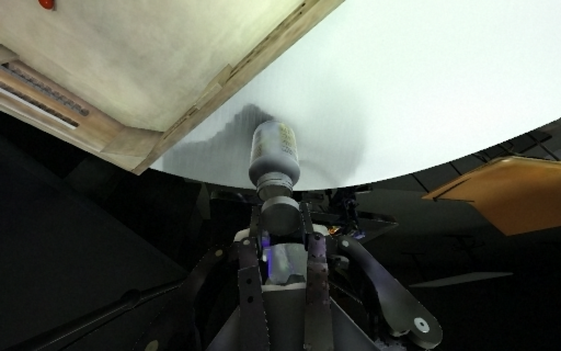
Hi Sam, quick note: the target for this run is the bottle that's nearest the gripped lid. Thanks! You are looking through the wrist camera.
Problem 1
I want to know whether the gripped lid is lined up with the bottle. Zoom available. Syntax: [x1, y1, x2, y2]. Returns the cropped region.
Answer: [210, 140, 320, 250]
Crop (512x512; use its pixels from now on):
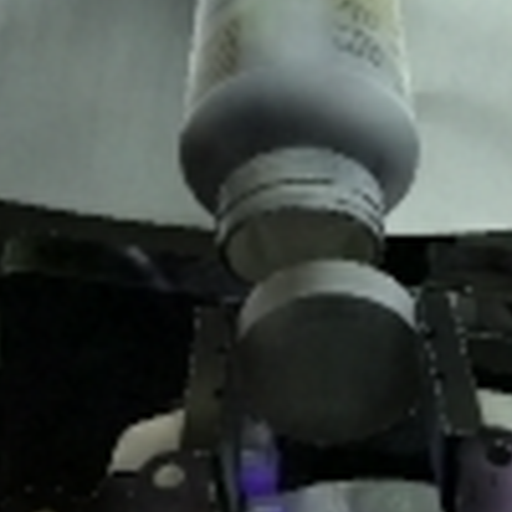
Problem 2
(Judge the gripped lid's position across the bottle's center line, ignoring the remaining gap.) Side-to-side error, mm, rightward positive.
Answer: 6 mm
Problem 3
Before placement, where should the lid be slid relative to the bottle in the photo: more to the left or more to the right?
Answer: It should be slid more to the left.
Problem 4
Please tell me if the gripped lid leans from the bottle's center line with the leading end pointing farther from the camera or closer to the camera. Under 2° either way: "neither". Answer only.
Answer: Farther
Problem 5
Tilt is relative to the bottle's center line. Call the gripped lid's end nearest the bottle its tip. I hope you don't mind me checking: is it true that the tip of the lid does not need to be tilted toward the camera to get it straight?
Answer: No
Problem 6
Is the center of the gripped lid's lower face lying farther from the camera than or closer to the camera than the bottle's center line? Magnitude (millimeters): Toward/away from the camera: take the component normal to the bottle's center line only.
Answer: 13 mm farther
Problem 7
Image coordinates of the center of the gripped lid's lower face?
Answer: [328, 337]
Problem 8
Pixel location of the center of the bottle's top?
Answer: [301, 255]
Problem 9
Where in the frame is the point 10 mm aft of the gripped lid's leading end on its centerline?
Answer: [330, 369]
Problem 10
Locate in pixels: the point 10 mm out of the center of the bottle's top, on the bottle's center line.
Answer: [301, 295]
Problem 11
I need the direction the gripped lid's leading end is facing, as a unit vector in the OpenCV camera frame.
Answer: [-0.03, -0.45, 0.89]
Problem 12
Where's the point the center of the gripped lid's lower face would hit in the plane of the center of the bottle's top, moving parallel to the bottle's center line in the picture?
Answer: [327, 286]
